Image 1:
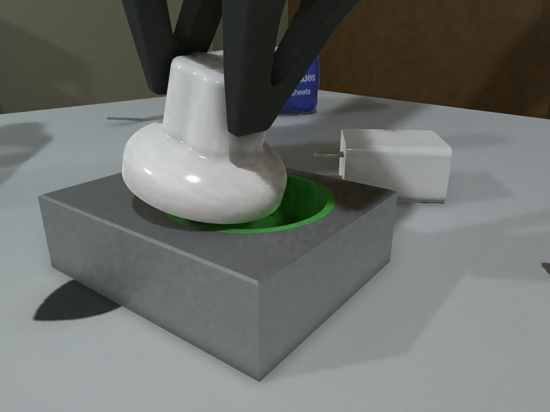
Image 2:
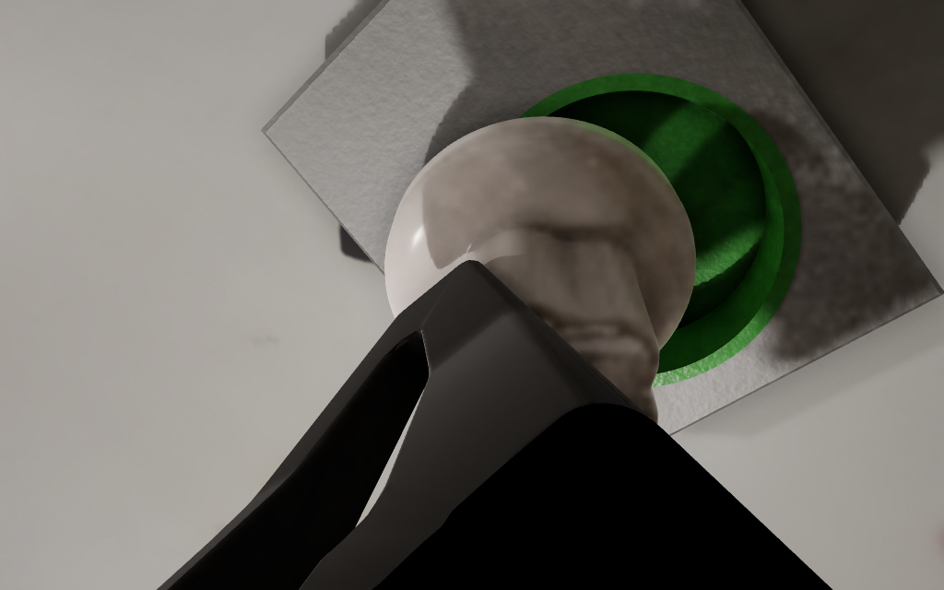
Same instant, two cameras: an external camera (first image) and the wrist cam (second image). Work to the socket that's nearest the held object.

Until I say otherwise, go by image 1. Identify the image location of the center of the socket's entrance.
(248, 197)
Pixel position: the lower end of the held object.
(204, 180)
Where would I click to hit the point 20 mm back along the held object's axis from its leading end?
(216, 121)
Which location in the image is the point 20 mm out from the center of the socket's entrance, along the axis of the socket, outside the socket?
(247, 137)
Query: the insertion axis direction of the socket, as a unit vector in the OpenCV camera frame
[0.00, 0.93, 0.37]
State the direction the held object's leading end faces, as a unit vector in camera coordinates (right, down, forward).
[-0.24, 0.84, 0.48]
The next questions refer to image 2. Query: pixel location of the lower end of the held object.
(536, 260)
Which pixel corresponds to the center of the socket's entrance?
(622, 244)
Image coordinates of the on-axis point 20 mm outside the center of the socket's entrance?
(618, 284)
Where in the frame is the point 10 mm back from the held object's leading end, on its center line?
(539, 291)
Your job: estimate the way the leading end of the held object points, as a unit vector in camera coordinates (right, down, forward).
[0.03, -0.54, 0.84]
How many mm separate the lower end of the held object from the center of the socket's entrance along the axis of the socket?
7.3 mm
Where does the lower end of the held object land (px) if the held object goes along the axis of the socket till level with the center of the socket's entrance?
(542, 248)
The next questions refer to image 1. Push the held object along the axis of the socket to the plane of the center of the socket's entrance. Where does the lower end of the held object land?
(206, 202)
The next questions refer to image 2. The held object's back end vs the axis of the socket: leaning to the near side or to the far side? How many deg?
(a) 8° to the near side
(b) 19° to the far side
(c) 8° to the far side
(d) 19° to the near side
c
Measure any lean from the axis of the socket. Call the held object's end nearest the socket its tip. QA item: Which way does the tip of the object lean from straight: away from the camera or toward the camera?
The tip leans 8° toward the camera.
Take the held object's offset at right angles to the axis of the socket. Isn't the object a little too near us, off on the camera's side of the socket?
No
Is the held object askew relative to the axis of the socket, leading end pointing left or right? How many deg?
left, 14°
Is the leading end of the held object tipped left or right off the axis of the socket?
left
